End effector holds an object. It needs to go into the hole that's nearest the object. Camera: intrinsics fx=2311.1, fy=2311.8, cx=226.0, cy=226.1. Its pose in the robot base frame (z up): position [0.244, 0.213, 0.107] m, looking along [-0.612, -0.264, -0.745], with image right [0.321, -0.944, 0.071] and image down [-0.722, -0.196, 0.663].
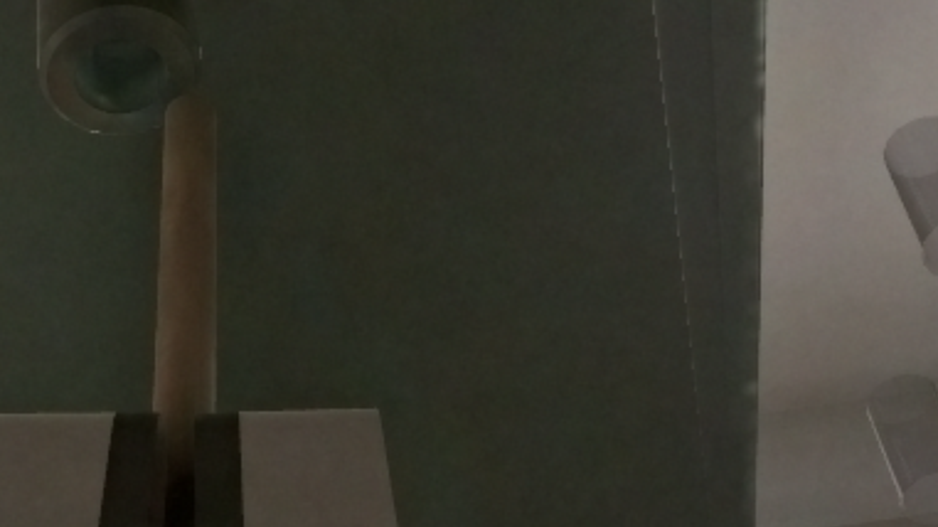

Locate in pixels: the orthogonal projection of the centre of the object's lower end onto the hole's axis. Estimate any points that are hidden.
(122, 102)
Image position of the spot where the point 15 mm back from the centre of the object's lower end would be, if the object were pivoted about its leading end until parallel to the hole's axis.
(211, 330)
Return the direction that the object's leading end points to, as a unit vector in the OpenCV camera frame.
[0.00, -0.57, 0.82]
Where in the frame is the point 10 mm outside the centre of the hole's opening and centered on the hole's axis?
(128, 212)
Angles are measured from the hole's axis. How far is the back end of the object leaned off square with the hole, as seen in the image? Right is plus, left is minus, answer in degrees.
-4°
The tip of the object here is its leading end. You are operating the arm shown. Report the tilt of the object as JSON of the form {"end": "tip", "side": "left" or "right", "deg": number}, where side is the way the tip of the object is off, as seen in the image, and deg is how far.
{"end": "tip", "side": "right", "deg": 4}
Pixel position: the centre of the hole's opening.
(120, 76)
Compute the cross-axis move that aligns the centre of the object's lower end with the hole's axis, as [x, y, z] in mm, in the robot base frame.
[-0.2, 3.4, 0.0]
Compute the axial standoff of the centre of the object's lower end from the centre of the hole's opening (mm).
2
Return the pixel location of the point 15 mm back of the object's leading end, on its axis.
(186, 297)
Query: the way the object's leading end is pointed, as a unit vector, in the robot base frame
[-0.10, -0.11, -0.99]
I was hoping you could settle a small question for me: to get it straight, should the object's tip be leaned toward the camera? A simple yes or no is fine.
Yes
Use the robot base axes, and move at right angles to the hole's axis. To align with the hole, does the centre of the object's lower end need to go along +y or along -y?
+y
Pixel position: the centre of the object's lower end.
(190, 113)
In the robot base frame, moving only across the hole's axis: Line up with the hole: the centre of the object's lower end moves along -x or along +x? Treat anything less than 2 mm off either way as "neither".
neither
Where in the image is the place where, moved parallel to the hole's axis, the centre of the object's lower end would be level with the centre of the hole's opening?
(188, 87)
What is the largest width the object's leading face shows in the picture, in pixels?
52
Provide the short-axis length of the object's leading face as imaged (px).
44
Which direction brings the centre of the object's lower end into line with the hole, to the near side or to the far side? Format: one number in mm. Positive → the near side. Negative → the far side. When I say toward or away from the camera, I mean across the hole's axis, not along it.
+1
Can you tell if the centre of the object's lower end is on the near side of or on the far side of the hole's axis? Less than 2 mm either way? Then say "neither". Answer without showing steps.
neither
